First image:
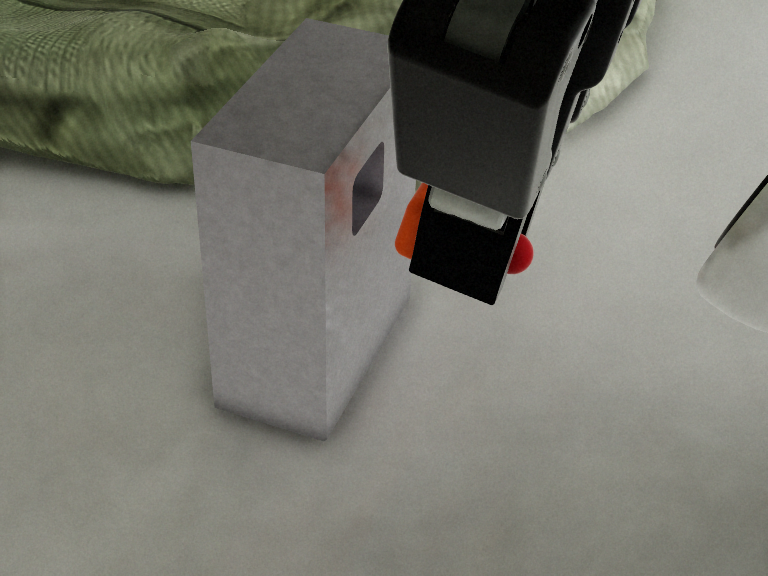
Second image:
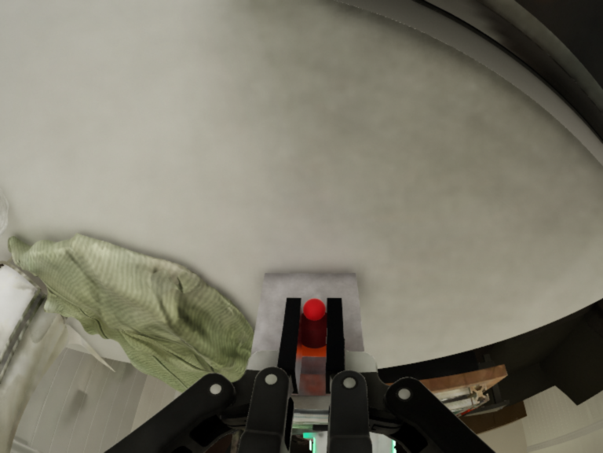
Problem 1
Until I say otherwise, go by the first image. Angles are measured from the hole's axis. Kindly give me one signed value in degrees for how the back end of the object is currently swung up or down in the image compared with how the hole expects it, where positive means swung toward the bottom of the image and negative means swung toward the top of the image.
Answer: +10°

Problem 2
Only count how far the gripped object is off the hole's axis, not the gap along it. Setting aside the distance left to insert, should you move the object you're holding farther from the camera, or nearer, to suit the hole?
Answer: Nearer

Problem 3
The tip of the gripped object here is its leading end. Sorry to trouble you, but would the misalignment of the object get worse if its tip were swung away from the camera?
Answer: No

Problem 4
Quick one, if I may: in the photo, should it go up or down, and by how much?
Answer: Up, 2.0 mm
